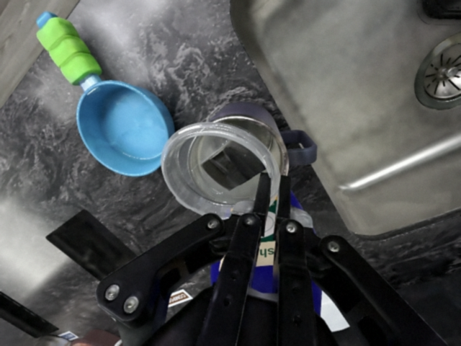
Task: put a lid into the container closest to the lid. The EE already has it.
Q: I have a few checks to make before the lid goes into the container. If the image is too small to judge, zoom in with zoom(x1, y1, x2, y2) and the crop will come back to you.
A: zoom(110, 10, 310, 210)
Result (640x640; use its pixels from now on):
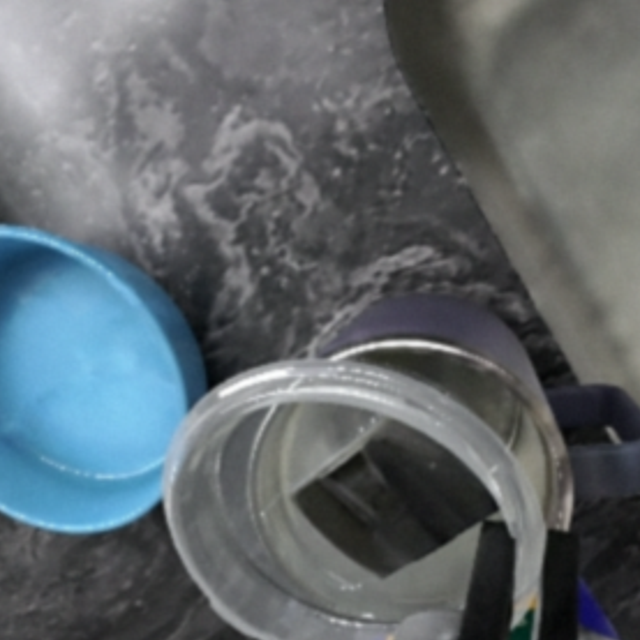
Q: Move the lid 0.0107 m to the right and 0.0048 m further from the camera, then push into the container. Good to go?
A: No. Swing the lid's back end 2° to the right and 13° nearer to the camera, pivoting on its leading end. Then make that move, and slide it straight in.
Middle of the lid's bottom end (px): (361,506)
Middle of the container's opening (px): (404,505)
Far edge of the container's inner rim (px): (368,625)
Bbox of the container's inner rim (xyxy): [258, 352, 561, 630]
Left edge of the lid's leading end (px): (211,458)
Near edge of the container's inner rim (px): (449,356)
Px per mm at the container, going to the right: 3.7
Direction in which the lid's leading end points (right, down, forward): [0.21, -0.61, 0.76]
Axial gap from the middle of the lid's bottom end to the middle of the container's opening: 0.0175 m
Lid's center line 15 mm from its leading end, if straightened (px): (351,534)
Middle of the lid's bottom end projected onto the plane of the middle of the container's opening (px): (371,479)
